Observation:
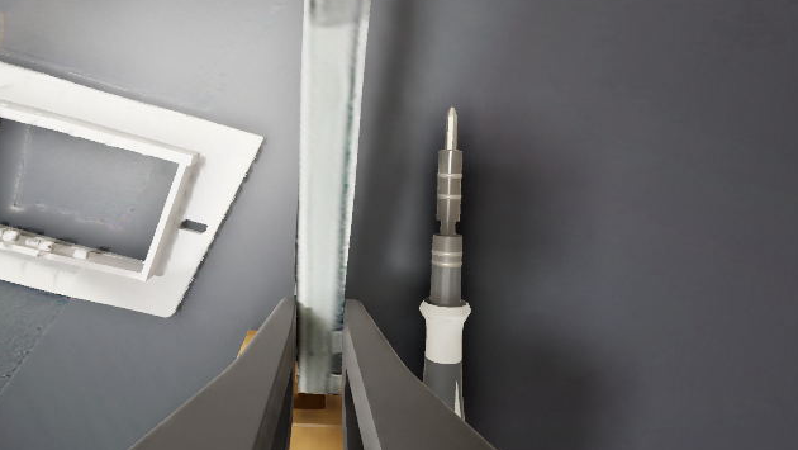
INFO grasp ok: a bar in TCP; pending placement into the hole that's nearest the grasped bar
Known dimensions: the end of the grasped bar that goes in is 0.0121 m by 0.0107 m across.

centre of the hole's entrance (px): [300, 395]
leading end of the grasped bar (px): [319, 378]
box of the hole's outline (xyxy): [272, 381, 325, 410]
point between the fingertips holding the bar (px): [320, 319]
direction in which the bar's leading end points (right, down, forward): [-0.03, 0.92, 0.39]
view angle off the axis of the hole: 64°
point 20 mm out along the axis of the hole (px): [303, 316]
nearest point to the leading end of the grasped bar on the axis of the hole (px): [301, 373]
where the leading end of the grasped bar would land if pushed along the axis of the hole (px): [318, 400]
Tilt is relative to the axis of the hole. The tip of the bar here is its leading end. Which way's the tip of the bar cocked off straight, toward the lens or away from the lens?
Away
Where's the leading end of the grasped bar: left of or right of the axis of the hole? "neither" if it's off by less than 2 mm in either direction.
right
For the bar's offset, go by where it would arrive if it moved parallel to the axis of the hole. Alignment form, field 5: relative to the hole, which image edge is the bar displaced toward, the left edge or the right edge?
Right edge
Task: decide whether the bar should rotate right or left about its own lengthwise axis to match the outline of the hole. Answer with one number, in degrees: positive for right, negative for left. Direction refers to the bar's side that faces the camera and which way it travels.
1
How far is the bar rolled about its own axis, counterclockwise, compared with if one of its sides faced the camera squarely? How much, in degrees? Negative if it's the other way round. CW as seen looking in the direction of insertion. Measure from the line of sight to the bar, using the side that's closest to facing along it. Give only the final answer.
-1
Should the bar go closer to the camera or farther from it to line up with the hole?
Farther
